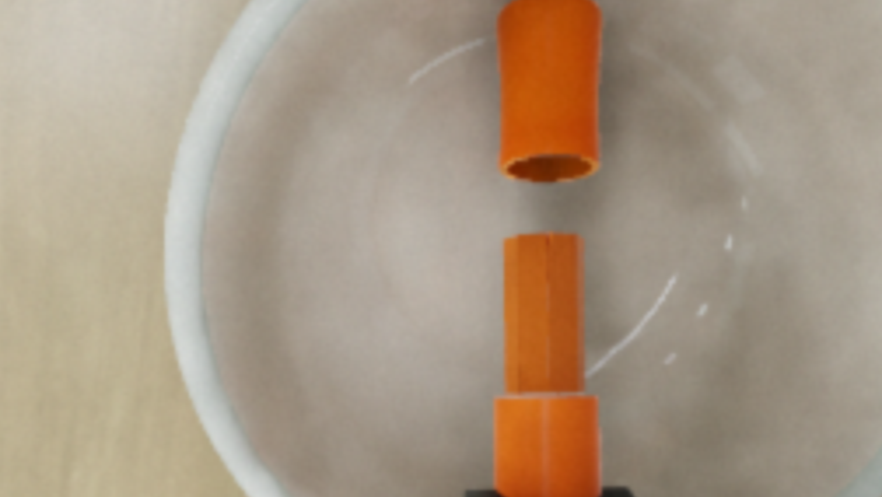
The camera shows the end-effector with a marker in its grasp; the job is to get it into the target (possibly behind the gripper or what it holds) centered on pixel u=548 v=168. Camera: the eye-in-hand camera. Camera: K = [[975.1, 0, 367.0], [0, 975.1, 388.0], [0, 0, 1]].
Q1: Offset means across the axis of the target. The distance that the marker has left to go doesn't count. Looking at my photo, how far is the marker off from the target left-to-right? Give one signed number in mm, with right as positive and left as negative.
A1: -1.0 mm

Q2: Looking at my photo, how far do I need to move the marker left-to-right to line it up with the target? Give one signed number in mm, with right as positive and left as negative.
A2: +1.0 mm

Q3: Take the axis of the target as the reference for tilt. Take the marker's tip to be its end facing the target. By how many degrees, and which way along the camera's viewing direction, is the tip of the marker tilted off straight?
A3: 5° toward the camera

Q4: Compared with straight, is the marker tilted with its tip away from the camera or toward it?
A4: It's tilted with its tip toward the camera.

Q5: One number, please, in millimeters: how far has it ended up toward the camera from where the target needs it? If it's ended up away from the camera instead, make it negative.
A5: +4.9 mm

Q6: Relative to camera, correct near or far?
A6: Far

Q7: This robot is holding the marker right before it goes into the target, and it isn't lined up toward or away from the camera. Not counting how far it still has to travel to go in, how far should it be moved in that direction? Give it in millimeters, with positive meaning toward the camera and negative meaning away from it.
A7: -4.9 mm
